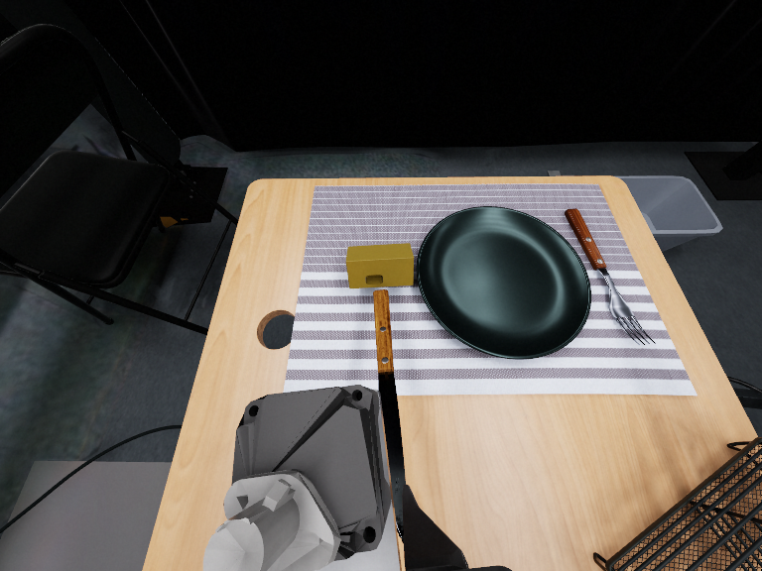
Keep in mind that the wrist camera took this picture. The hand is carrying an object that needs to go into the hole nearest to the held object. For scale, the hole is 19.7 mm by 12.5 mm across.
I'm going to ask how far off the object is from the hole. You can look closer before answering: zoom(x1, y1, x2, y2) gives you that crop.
zoom(320, 240, 420, 340)
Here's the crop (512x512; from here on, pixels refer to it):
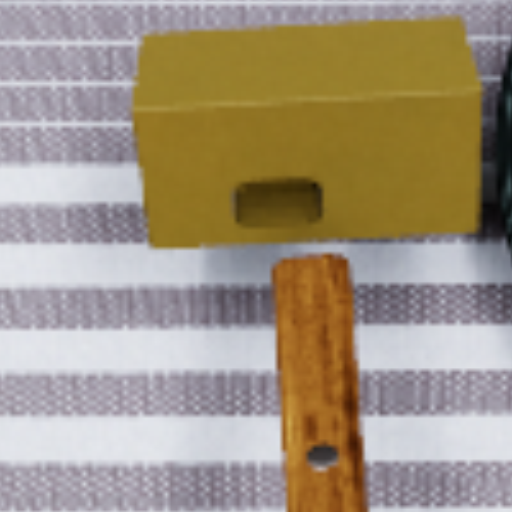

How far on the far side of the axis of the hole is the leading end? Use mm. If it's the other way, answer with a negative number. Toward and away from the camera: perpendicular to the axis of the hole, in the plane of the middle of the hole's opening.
8.6

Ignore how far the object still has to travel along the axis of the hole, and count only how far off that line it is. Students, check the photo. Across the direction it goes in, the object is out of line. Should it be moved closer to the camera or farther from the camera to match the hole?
Closer

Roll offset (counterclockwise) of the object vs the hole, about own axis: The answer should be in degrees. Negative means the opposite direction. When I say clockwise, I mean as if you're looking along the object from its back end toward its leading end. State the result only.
3

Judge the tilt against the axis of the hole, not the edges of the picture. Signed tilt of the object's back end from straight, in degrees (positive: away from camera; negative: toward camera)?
+7°

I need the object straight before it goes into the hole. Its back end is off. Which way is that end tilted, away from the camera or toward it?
Away from the camera.

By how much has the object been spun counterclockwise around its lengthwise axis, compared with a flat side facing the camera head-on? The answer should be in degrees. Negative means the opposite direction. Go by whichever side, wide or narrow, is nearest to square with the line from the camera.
2

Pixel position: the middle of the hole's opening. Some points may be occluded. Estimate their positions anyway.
[277, 203]

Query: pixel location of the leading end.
[310, 265]

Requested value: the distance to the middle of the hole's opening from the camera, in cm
30.0 cm

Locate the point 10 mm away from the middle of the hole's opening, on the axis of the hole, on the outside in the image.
[278, 229]

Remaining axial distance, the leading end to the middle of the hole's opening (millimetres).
11.5 mm

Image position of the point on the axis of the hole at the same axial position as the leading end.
[278, 233]

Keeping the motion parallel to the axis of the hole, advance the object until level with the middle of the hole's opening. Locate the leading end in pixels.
[308, 234]
